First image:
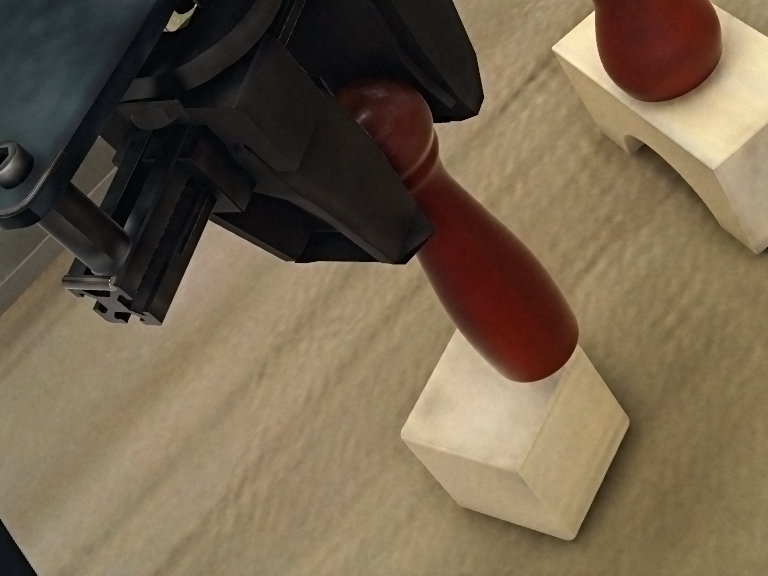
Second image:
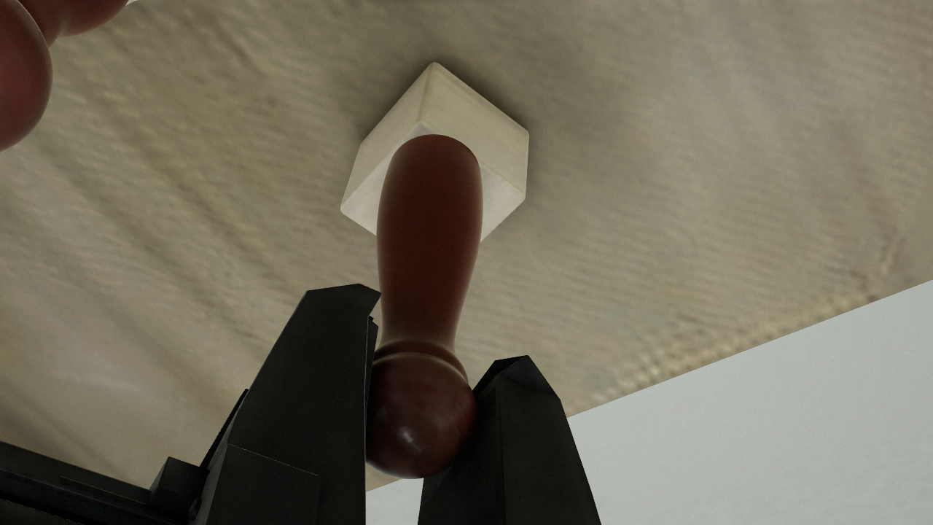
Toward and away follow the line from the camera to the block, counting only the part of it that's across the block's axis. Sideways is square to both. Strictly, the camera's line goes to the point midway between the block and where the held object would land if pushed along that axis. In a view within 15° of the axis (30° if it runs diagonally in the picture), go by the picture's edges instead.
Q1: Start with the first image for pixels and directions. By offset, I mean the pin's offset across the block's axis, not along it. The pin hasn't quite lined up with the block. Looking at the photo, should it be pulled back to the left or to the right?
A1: It should be pulled back to the left.
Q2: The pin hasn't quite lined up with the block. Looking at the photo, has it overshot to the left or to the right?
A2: It has overshot to the right.
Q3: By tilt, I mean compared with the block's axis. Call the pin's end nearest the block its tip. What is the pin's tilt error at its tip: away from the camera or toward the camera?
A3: The tip is off by 1.5° away from the camera.
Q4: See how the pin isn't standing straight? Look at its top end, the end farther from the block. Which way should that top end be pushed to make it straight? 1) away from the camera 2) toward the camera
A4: 1
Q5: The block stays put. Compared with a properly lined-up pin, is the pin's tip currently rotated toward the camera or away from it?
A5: The tip is rotated 1.5° away from the camera.
